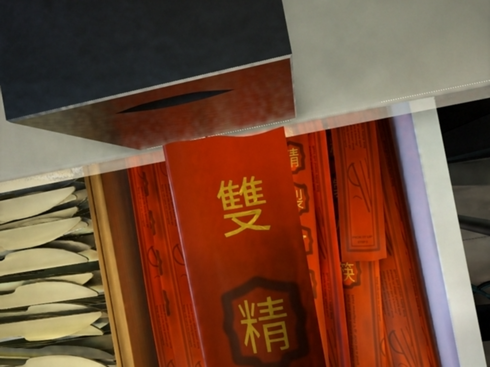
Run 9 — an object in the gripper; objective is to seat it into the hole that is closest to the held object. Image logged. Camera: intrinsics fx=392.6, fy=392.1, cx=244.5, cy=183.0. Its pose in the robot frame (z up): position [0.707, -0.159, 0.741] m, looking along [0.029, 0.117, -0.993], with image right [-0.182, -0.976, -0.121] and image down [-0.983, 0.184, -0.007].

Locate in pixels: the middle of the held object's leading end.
(221, 133)
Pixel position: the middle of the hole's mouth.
(174, 101)
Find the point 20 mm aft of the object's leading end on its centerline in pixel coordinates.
(238, 223)
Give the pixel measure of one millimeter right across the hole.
4.2
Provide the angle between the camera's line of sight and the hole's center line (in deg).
75°
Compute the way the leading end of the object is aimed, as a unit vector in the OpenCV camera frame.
[-0.18, -0.98, -0.05]
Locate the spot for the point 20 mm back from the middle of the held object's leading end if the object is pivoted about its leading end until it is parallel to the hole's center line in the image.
(238, 223)
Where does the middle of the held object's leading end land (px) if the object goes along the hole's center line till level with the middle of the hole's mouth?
(212, 83)
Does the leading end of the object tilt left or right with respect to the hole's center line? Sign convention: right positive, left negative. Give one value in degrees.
0
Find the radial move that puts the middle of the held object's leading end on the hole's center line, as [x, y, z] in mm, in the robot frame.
[0.0, 11.2, -7.7]
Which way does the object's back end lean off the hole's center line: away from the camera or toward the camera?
away
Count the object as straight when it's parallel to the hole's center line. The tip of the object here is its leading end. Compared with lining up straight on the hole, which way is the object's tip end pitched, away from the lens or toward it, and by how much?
Toward the lens, 4°
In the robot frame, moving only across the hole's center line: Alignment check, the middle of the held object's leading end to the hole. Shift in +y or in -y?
+y
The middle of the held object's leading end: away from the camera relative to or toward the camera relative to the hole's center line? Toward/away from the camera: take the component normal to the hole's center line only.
toward
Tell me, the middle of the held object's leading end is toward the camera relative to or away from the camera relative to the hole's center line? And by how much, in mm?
toward, 9.9 mm
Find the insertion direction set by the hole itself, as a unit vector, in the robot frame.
[1.00, 0.00, 0.00]
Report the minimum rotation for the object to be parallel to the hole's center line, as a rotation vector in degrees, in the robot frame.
[0, 4, 1]
